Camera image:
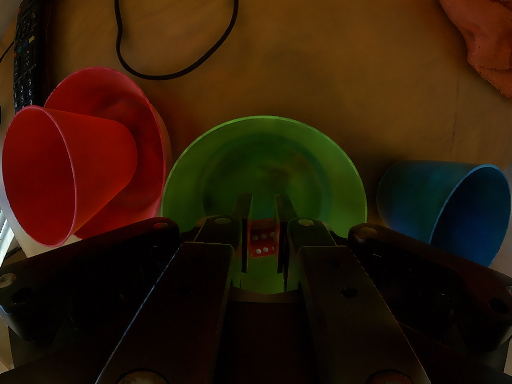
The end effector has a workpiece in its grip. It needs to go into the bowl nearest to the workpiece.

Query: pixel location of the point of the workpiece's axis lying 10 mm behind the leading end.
x=264, y=239

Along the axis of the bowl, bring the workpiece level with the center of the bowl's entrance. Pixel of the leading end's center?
x=264, y=226

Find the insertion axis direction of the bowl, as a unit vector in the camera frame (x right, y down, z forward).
[0.03, -0.25, 0.97]

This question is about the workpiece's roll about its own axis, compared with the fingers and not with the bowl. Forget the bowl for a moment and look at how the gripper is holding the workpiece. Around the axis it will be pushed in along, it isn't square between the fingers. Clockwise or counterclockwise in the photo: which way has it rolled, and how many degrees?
counterclockwise, 13 degrees

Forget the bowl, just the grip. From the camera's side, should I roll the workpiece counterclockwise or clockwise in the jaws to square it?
clockwise

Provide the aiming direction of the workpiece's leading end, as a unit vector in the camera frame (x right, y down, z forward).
[0.04, -0.25, 0.97]

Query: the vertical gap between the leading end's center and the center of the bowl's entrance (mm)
6.8 mm

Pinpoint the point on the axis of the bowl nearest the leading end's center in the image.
x=263, y=233

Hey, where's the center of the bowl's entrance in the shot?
x=263, y=228

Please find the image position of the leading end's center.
x=264, y=231

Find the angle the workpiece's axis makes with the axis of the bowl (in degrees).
0 deg
